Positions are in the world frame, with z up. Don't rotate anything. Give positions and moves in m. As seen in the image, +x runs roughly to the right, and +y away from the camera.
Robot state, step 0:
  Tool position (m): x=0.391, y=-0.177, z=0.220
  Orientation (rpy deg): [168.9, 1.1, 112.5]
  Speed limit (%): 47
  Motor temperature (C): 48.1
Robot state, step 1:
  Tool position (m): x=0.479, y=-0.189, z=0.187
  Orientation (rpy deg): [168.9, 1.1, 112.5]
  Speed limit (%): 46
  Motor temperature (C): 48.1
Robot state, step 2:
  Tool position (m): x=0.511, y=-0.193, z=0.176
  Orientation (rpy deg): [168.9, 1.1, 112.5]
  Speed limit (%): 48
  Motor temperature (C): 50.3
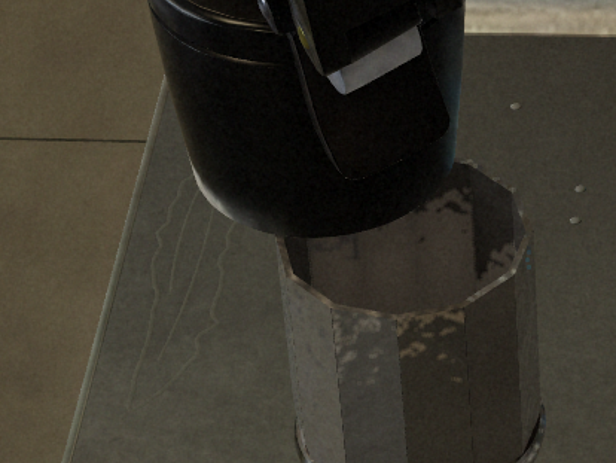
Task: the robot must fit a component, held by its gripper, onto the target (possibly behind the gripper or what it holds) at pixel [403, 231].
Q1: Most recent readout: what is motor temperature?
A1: 50.3 C
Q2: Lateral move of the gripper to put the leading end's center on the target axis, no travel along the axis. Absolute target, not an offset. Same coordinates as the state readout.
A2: x=0.525, y=-0.202, z=0.176
